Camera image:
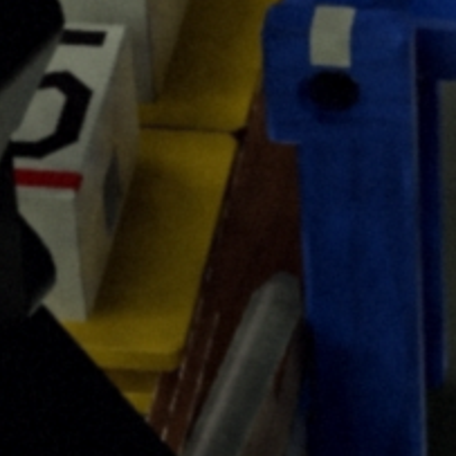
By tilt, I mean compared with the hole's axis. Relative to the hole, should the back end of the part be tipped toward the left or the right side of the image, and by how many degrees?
Toward the right side, 7 degrees
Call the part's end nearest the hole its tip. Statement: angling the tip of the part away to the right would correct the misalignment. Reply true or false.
false
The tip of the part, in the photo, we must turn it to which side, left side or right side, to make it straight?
left
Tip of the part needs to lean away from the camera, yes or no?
Yes
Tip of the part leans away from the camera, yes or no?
No
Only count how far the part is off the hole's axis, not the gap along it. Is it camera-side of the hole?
Yes.
